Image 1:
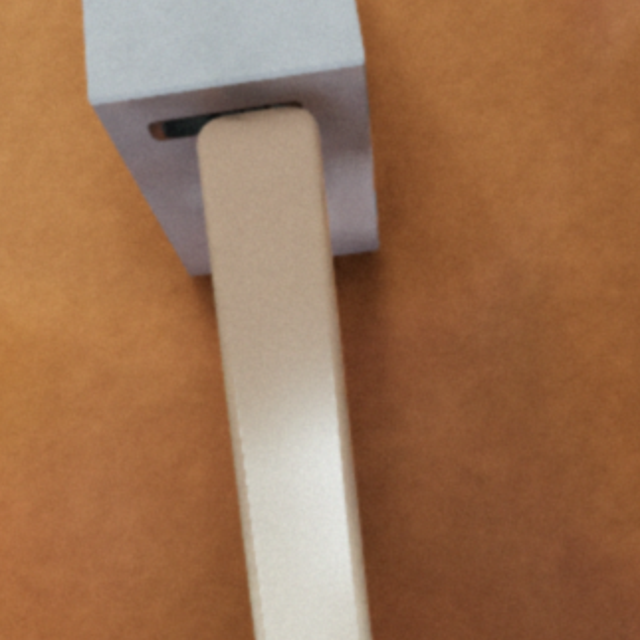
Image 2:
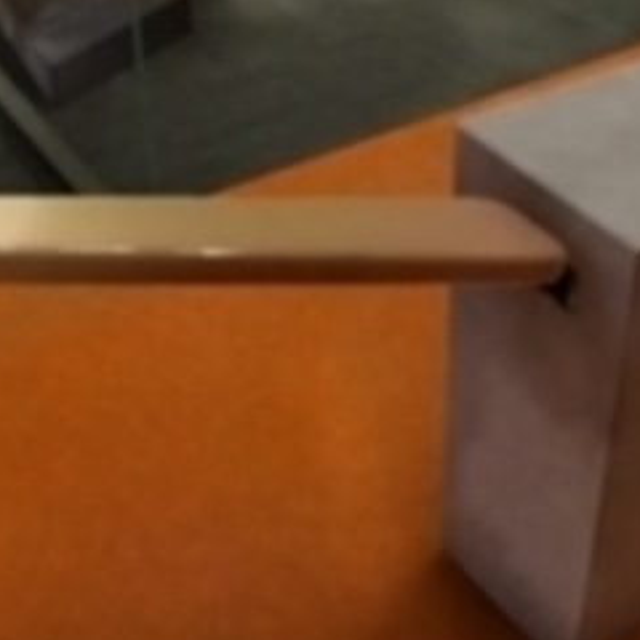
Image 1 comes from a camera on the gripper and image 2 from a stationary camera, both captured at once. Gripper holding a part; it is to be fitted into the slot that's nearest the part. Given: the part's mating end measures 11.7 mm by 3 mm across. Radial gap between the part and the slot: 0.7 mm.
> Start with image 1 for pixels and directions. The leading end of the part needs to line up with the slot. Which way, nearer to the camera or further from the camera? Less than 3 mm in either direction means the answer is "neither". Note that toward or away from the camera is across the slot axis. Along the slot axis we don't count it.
further
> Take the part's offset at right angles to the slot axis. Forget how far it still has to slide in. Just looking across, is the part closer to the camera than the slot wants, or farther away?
closer
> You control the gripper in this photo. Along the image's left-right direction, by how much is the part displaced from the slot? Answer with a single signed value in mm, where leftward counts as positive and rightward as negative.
-3 mm
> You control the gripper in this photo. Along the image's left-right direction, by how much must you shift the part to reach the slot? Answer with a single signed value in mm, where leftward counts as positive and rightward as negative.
+3 mm
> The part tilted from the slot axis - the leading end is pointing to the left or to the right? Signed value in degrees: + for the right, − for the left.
1
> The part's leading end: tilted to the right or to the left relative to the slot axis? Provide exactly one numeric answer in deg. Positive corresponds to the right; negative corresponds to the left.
1
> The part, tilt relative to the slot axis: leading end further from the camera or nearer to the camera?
further
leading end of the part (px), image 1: (255, 118)
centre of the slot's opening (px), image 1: (226, 121)
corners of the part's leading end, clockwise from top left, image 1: (198, 116), (308, 98), (312, 119), (203, 136)
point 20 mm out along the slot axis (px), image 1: (248, 318)
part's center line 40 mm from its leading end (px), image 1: (299, 511)
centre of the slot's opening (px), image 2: (525, 256)
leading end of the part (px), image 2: (533, 239)
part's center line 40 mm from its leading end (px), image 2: (145, 241)
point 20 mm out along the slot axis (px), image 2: (350, 330)
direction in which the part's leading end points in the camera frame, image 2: [0.71, 0.04, 0.70]
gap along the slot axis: 2 mm
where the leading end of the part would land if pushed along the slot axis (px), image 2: (550, 232)
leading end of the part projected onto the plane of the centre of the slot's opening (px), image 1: (253, 99)
